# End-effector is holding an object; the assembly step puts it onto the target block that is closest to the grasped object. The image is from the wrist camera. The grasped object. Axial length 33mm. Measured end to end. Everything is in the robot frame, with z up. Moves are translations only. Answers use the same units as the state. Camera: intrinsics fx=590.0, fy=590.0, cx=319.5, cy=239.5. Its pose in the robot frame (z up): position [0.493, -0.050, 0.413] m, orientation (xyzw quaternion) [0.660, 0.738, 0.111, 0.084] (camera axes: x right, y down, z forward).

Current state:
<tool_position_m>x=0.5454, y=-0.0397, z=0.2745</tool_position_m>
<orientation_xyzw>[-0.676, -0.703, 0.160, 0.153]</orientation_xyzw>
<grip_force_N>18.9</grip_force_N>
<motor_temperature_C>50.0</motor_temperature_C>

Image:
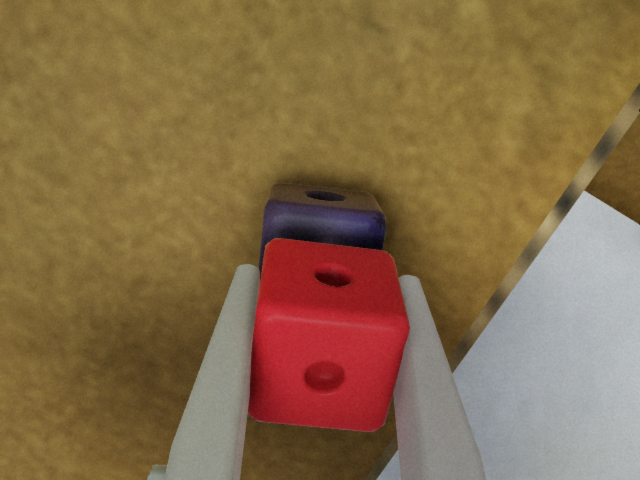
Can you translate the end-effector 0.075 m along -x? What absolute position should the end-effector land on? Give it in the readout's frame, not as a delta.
x=0.4704, y=-0.0397, z=0.2745
